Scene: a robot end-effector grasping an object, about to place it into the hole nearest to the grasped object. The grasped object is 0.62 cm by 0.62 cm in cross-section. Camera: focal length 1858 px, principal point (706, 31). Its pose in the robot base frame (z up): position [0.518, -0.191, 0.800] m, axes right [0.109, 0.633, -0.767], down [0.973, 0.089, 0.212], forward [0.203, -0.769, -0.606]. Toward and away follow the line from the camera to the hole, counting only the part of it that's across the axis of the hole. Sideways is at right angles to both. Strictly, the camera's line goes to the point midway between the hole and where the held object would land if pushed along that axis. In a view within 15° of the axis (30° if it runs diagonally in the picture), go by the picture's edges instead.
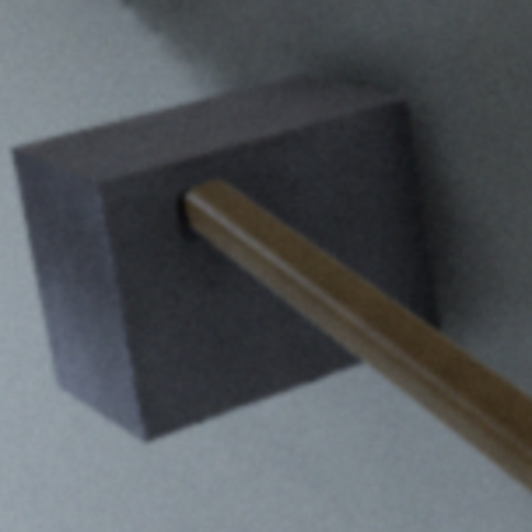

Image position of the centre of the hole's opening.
(204, 212)
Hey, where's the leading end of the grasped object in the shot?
(207, 203)
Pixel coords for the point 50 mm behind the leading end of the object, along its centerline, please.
(361, 317)
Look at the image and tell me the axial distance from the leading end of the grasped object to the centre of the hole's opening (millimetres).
12.5 mm
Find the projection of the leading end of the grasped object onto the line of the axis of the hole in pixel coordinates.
(243, 227)
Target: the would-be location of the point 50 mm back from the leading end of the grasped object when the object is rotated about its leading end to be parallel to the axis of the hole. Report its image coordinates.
(394, 274)
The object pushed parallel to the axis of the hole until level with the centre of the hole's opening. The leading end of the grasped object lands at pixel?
(169, 189)
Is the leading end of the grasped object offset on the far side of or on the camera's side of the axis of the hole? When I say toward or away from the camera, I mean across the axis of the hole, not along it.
camera's side
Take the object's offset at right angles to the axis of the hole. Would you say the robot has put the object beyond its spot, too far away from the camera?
No
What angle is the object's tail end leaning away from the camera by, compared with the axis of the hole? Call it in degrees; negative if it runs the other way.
-2
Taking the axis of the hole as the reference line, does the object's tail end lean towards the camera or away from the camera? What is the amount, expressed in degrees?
towards, 2°
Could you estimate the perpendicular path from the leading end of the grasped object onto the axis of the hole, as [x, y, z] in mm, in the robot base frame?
[4.6, 0.0, -4.5]
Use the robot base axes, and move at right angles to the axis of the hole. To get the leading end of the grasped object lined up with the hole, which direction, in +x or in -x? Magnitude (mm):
+x, 4.6 mm
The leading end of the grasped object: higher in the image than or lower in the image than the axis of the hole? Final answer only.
higher
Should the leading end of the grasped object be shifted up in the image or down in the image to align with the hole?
down
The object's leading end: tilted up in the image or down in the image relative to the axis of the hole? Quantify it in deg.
up, 7°
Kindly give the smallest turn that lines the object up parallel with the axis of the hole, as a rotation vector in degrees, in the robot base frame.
[-5, 0, 4]
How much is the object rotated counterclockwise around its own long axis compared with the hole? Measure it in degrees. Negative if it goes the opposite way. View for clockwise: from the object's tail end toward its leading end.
8
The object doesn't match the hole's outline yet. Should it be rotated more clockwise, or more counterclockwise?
It should be rotated more clockwise.
